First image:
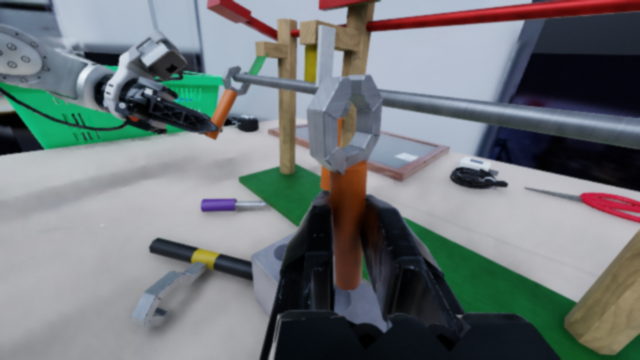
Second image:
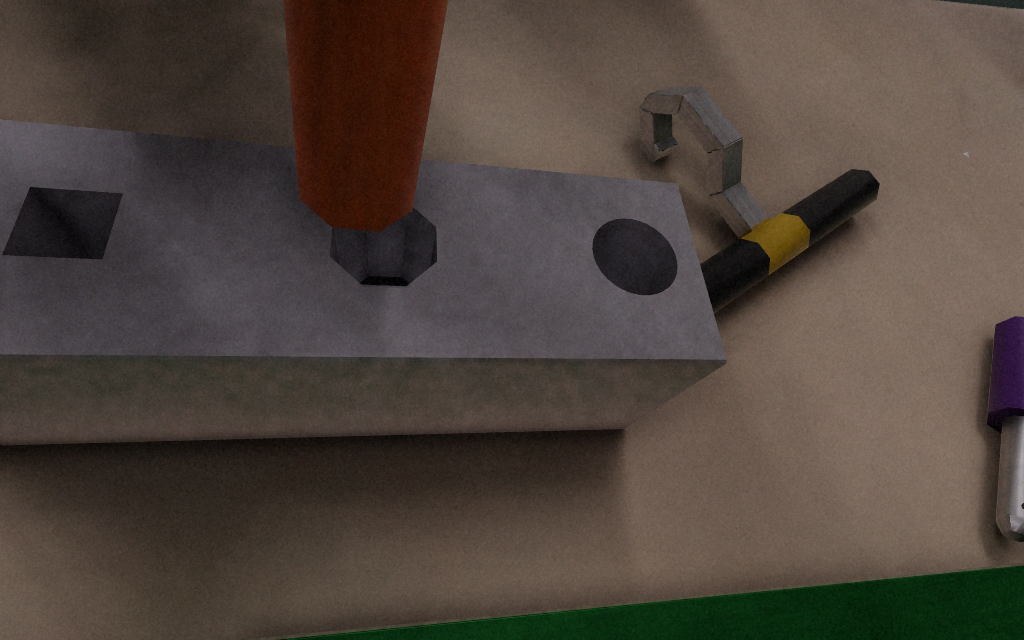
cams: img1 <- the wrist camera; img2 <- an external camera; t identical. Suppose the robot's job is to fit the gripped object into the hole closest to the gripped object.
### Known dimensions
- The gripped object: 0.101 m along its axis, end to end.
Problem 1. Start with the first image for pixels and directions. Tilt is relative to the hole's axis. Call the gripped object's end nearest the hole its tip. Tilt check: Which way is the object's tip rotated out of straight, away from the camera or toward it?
The tip is rotated 2° away from the camera.
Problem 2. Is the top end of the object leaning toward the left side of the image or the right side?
Left side
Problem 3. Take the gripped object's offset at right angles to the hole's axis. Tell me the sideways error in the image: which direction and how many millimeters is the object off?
Right, 5 mm
